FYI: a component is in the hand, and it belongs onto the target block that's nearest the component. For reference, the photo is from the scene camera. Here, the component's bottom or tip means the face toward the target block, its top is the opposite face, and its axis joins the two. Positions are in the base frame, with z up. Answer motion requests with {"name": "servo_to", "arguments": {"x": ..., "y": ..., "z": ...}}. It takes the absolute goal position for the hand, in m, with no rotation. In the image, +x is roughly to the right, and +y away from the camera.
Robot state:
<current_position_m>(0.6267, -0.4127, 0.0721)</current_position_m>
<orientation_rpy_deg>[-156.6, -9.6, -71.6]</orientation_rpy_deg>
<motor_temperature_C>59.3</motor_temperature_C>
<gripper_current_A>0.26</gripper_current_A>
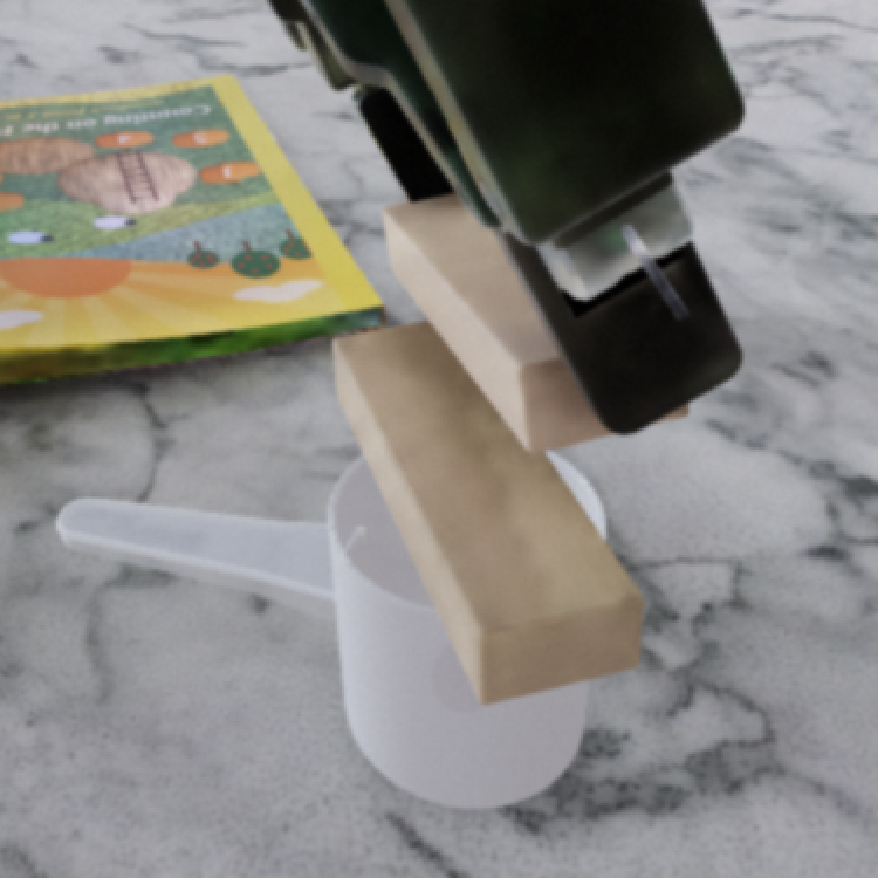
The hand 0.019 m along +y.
{"name": "servo_to", "arguments": {"x": 0.6267, "y": -0.3937, "z": 0.0721}}

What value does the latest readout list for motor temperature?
59.3 C

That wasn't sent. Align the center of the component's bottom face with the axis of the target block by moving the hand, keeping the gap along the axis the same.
{"name": "servo_to", "arguments": {"x": 0.6178, "y": -0.4305, "z": 0.0721}}
